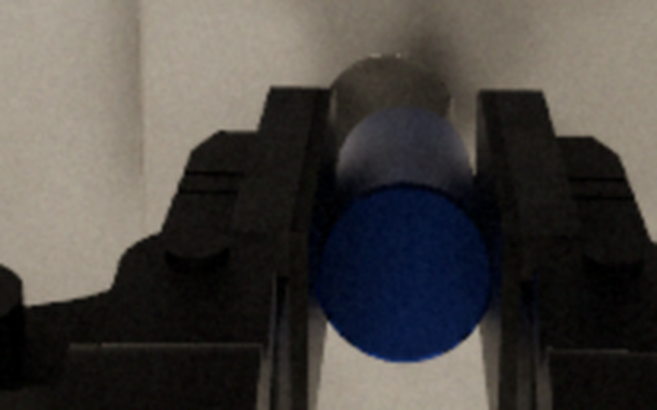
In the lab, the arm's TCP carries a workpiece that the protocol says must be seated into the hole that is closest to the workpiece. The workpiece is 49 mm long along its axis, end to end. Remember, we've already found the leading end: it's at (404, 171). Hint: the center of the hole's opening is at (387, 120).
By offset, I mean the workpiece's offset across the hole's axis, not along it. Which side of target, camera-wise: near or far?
Far.
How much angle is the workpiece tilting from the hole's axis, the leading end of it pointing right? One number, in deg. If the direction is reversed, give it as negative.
0
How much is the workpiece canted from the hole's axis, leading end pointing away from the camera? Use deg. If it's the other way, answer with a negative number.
+8
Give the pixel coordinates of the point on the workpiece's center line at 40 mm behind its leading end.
(404, 249)
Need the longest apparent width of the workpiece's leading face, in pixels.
133 px
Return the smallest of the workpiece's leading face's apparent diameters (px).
132 px
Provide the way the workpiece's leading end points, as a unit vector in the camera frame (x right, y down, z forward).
[0.00, -0.01, 1.00]
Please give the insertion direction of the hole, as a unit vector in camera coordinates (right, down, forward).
[0.01, -0.14, 0.99]
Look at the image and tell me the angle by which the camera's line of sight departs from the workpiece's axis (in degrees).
11°
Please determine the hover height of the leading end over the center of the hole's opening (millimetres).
7.8 mm
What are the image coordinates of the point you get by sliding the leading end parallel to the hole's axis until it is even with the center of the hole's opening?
(404, 151)
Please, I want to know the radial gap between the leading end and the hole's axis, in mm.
4.6 mm
